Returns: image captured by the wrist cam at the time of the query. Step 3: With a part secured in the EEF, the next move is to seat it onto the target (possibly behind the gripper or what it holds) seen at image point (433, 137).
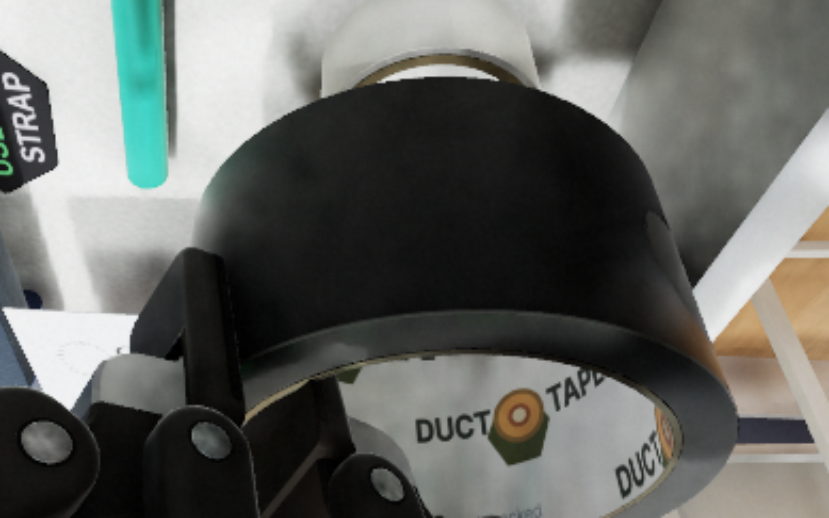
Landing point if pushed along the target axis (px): (415, 183)

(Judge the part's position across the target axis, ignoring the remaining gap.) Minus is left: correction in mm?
4.8 mm
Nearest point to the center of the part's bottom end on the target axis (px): (441, 209)
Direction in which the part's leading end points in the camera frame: [-0.01, -0.76, 0.65]

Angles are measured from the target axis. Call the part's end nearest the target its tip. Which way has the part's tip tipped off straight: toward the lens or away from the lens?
Away from the lens, by 2°.

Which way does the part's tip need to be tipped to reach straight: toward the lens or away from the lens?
Toward the lens, by 2°.
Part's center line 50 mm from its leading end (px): (442, 481)
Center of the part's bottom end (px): (422, 254)

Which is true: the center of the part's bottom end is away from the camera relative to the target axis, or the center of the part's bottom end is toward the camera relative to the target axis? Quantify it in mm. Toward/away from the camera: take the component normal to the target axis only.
Away, 14.2 mm

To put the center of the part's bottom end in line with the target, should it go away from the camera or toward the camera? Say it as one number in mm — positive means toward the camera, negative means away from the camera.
14.2
